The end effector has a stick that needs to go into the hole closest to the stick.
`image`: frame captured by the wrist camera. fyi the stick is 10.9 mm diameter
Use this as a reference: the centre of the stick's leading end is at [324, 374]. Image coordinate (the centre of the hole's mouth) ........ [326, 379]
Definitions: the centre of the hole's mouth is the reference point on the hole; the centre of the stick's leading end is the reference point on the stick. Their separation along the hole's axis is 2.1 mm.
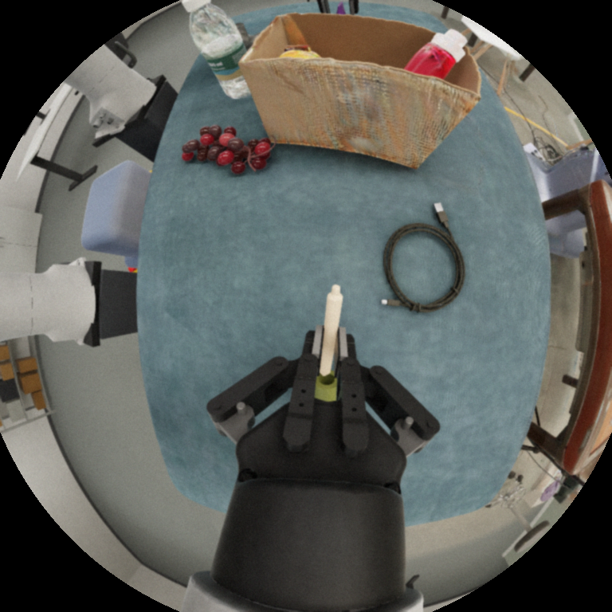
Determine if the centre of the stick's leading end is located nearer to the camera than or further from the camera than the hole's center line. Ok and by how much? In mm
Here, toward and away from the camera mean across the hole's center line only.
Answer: 3.7 mm further

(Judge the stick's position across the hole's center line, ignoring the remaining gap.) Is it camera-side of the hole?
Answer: No.

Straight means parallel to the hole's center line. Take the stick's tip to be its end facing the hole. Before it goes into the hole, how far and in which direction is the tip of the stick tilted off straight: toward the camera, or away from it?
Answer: 7° away from the camera
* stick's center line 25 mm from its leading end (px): [326, 358]
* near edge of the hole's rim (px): [326, 385]
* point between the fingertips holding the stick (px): [329, 340]
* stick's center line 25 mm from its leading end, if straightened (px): [324, 355]
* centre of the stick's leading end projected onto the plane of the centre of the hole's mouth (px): [324, 376]
